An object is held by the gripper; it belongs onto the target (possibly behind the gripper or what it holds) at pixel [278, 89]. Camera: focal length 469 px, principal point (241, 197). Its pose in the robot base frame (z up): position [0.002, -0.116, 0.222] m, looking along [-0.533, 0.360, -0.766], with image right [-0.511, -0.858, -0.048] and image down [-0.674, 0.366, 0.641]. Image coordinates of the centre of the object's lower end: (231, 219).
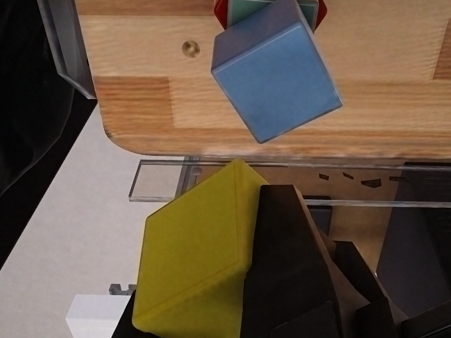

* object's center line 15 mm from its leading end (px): (232, 271)
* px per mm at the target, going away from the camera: 3.2
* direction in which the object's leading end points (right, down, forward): [-0.03, -0.71, 0.71]
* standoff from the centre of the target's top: 42.1 mm
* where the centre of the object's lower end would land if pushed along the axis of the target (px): (240, 126)
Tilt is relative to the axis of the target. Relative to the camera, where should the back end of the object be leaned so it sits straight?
Toward the camera
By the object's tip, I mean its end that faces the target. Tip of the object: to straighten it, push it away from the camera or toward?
Away
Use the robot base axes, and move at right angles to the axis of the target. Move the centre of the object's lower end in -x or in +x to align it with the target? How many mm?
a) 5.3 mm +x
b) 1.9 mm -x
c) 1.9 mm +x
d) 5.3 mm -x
a
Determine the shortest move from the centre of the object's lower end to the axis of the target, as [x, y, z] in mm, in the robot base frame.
[5.3, -15.9, 0.0]
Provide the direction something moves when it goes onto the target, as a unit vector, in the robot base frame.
[0.00, 0.00, -1.00]
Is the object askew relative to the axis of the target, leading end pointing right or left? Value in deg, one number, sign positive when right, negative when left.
-5
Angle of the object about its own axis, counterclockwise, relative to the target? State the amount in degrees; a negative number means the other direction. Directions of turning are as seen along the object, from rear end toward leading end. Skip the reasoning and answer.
9
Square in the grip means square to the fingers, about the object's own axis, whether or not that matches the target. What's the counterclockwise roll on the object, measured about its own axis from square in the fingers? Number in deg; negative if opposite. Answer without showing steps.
-2
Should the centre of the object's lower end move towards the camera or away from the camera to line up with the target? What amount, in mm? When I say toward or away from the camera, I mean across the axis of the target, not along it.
12.9 mm towards
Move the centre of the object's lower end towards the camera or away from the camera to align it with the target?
towards
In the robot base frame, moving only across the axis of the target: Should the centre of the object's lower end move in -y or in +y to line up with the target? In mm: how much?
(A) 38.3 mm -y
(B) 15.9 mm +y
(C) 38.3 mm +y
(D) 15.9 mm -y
D
